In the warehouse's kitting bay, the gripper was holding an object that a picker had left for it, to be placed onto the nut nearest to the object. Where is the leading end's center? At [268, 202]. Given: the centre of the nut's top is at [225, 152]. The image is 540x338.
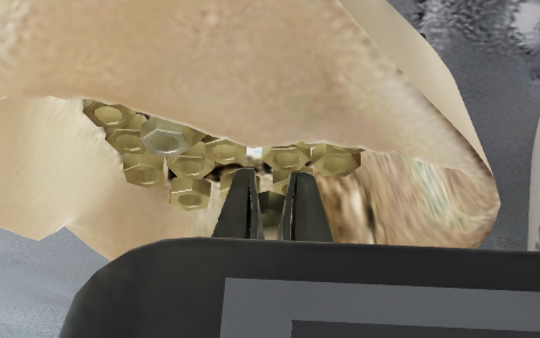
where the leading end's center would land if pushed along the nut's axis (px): [269, 162]

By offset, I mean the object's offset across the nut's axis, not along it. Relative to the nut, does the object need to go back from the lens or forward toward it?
Forward toward the lens, 2.6 mm.

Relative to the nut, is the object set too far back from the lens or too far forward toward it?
Too far back from the lens, 2.6 mm.
